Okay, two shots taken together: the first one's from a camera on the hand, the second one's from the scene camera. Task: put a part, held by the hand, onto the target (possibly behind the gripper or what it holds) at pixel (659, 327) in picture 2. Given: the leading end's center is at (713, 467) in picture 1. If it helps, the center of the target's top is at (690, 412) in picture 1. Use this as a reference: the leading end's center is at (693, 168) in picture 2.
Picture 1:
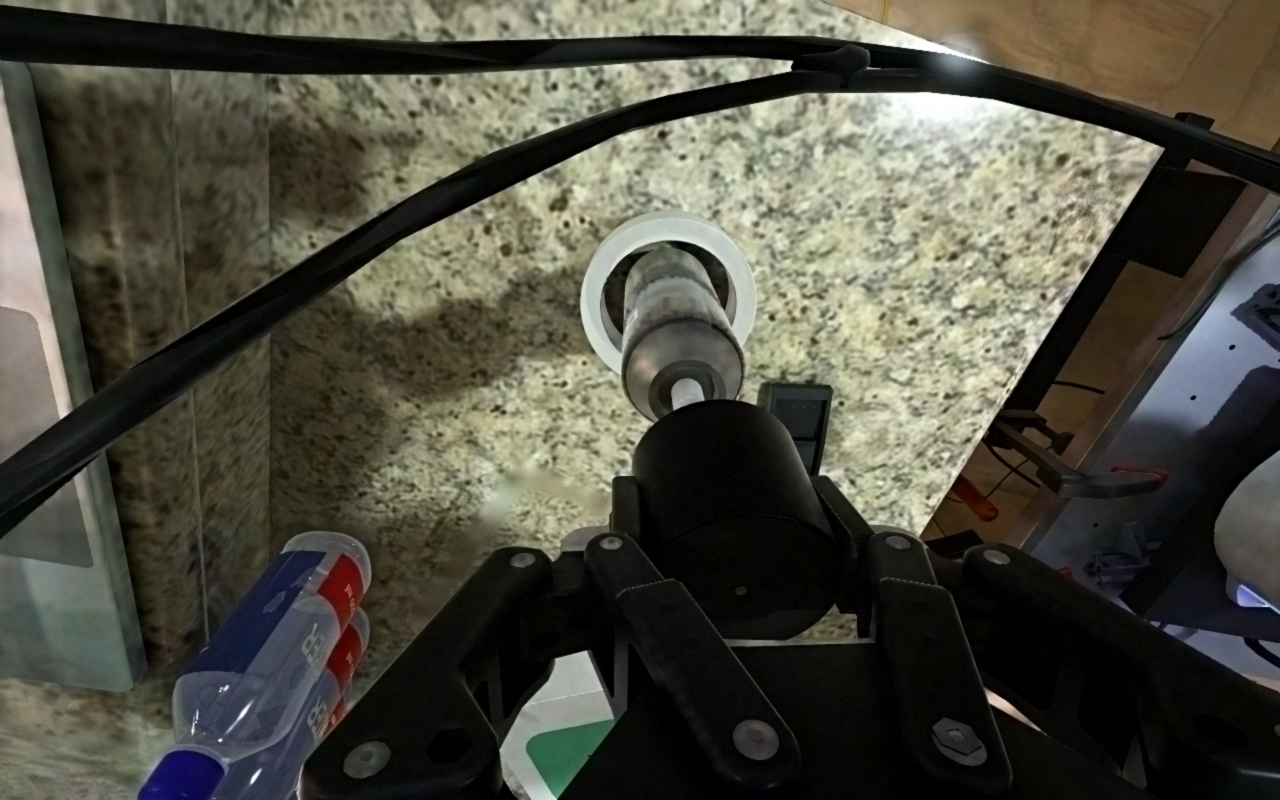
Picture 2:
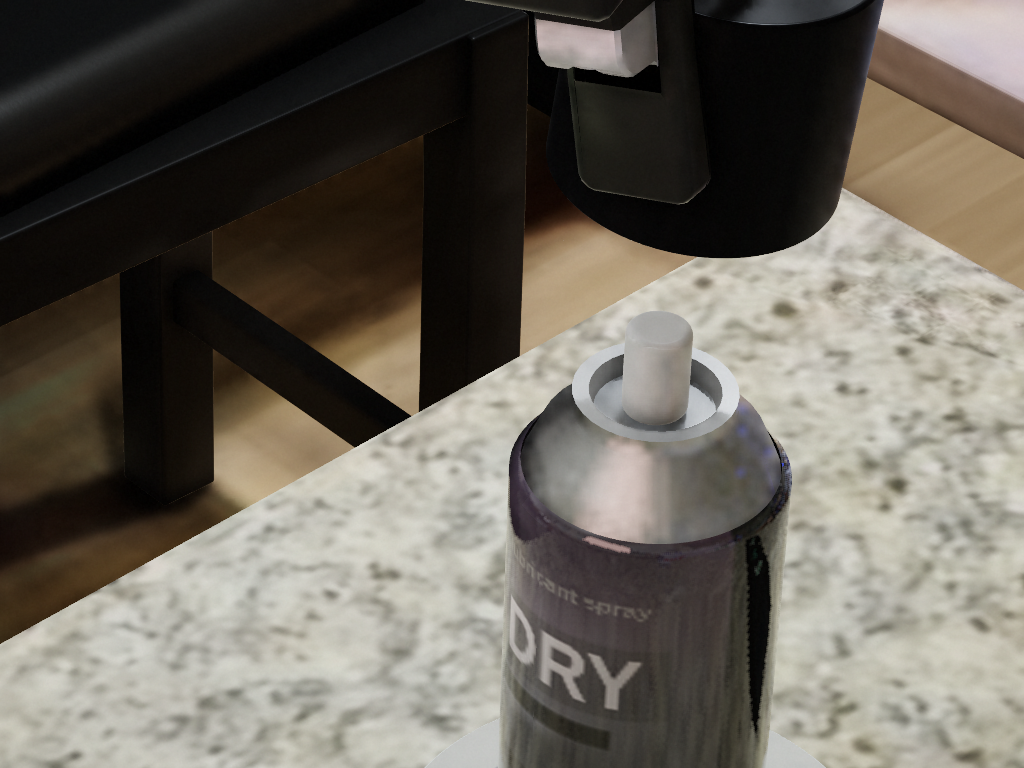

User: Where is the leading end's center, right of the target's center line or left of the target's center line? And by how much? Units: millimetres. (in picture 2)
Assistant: 4.0 mm right
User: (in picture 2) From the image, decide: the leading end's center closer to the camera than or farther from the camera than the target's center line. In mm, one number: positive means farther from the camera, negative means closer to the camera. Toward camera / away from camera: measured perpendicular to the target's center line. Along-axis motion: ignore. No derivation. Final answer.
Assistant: 2.9
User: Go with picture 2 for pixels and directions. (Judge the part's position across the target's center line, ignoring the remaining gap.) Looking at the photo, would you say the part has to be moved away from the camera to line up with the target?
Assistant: No
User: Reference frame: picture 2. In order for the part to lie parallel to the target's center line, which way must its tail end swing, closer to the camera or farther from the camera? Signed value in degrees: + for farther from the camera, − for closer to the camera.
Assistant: 1
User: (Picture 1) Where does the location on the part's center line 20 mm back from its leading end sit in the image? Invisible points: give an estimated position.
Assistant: (723, 512)
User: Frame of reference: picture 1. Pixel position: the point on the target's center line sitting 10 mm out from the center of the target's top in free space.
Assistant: (693, 426)
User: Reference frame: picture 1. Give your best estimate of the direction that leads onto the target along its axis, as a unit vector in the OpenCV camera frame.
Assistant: [-0.01, -0.45, 0.89]
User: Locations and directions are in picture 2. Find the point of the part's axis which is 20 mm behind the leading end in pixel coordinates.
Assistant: (712, 73)
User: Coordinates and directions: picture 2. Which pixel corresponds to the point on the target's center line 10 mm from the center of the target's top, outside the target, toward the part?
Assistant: (662, 281)
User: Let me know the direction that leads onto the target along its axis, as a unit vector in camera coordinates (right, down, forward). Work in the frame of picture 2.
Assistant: [-0.03, 0.80, 0.60]
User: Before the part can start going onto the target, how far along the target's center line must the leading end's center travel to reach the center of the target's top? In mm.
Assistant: 32.1 mm
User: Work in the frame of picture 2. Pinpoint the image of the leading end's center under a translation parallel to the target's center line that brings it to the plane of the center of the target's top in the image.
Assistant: (682, 319)
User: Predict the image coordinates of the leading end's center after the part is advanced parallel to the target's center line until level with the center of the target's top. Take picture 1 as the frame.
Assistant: (702, 418)
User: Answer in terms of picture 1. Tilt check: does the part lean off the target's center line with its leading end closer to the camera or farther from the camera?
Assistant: closer
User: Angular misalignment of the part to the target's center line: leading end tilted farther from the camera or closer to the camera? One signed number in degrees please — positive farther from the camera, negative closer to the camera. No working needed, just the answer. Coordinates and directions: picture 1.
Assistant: -6
